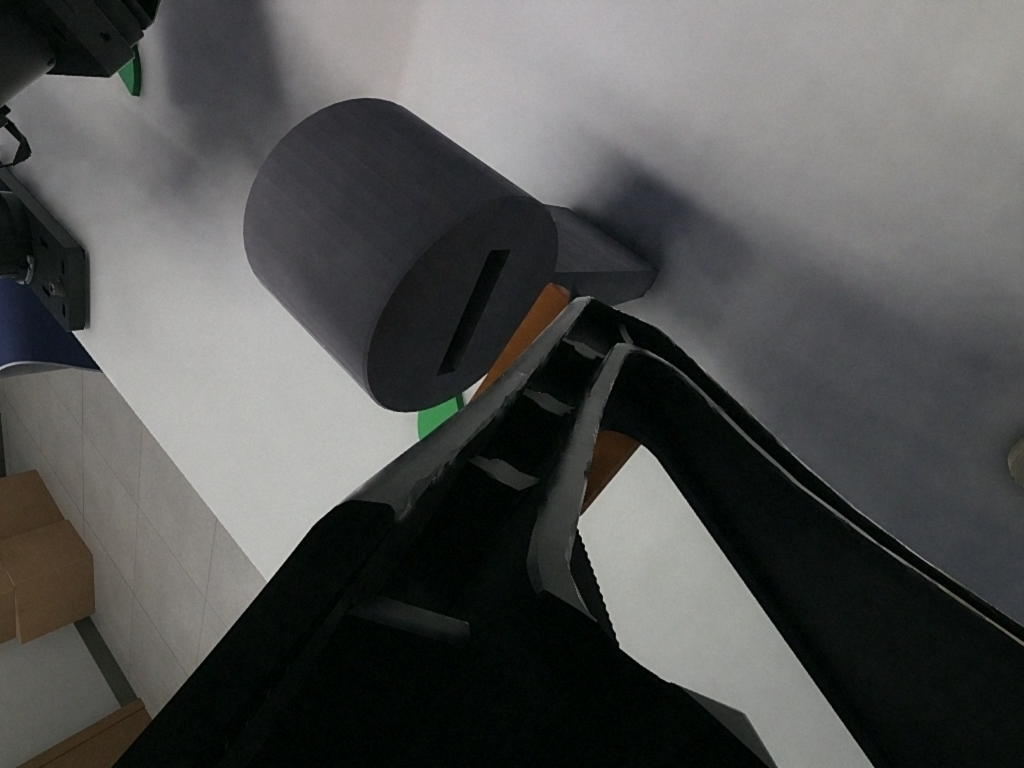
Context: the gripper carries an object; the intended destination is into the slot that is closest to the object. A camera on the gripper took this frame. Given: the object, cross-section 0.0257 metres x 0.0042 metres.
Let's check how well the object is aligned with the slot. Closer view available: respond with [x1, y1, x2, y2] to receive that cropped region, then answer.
[300, 80, 720, 500]
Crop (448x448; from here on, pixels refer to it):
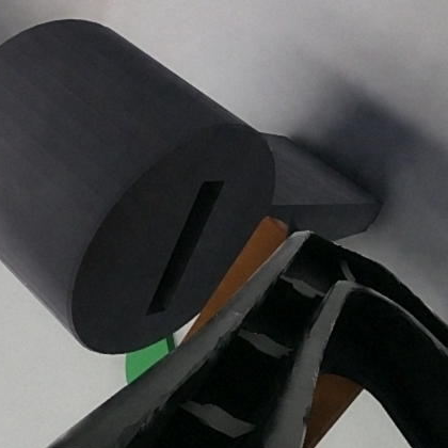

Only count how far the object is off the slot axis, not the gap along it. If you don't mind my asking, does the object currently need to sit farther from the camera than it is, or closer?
farther

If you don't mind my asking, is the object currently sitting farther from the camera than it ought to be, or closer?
closer

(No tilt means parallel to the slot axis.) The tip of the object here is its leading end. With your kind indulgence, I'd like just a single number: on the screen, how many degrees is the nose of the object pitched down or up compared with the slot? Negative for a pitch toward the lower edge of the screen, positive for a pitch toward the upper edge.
+3°

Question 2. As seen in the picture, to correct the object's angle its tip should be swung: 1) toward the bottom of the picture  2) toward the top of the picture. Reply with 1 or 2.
1

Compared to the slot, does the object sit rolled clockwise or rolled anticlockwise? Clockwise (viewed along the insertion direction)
clockwise

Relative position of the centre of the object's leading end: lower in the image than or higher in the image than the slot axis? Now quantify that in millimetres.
0 mm

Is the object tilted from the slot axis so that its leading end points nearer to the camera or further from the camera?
further

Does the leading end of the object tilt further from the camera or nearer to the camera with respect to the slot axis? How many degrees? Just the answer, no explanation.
further, 4 deg

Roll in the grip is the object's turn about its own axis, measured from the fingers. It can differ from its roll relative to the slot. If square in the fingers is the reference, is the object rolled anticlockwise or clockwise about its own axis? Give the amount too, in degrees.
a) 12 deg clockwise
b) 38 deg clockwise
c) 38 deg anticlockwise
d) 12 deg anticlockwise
a

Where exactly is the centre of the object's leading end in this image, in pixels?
(225, 286)

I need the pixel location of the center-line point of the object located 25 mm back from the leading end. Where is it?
(343, 401)

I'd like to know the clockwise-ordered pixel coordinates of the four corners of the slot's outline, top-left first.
(203, 181), (225, 180), (166, 310), (144, 316)

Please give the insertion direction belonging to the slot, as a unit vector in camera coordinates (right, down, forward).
[-0.69, -0.62, 0.37]

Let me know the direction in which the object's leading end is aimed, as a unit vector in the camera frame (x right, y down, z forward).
[-0.64, -0.64, 0.43]

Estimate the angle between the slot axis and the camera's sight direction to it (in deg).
61 deg

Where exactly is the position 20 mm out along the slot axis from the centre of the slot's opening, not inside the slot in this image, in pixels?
(267, 323)

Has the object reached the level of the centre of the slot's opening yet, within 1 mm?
no

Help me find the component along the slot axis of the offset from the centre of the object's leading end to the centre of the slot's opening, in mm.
13 mm

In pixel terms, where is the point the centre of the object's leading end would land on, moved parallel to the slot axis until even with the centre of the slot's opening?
(167, 237)
